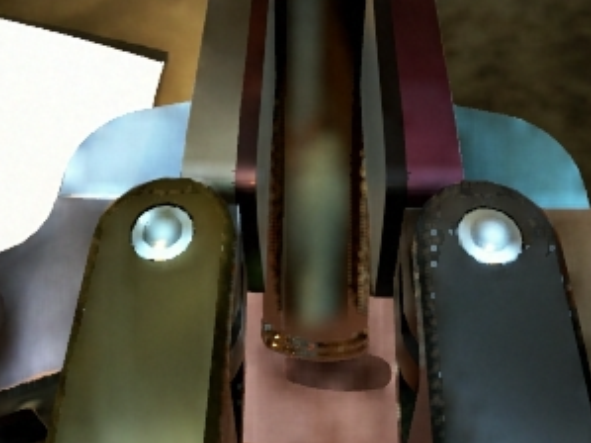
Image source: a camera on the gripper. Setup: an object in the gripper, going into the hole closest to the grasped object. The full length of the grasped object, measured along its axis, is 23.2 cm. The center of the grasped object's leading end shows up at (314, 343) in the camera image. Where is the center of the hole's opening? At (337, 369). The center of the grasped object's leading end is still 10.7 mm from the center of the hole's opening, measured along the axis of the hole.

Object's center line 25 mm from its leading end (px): (315, 271)
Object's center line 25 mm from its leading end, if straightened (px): (313, 250)
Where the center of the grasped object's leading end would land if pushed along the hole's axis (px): (315, 379)
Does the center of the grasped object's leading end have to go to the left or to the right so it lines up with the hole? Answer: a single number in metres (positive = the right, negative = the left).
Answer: 0.0045
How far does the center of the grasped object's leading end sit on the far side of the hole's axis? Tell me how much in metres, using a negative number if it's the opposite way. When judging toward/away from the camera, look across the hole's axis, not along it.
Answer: -0.0023
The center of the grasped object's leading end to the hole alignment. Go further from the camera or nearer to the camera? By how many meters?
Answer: 0.0023 m further
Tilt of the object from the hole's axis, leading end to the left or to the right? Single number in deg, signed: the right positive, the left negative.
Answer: -1.1
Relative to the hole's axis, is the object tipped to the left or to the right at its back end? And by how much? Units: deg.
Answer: 1.1° right
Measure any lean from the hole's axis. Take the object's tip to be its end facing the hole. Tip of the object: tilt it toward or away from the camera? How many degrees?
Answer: Toward, 10.7°
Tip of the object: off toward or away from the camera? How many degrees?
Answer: Away, 10.7°
